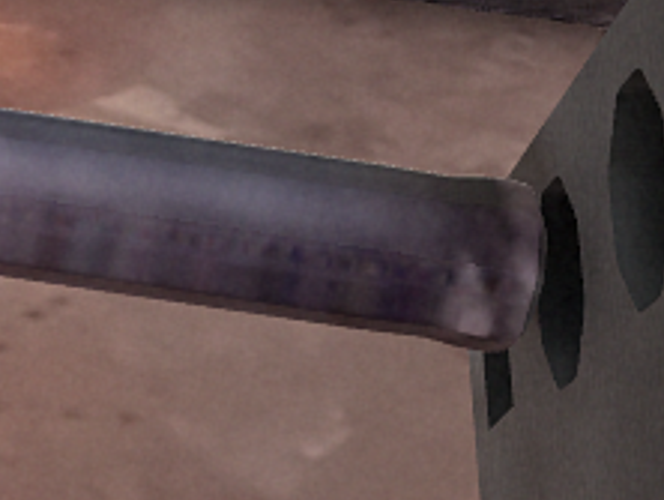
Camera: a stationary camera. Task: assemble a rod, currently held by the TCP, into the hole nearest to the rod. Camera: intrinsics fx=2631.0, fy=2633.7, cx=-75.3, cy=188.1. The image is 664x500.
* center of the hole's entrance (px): [558, 283]
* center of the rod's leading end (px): [531, 271]
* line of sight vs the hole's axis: 77 deg
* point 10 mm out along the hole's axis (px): [427, 286]
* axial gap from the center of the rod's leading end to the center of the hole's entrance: 3 mm
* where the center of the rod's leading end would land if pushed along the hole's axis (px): [575, 269]
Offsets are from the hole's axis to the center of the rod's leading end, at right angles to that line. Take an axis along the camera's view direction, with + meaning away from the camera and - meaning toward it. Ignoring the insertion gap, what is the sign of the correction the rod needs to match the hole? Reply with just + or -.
+
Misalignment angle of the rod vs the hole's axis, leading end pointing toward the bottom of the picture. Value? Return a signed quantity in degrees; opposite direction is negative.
10
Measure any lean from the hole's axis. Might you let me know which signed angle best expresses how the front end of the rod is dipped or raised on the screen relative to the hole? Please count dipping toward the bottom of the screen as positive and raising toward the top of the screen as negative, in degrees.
+10°
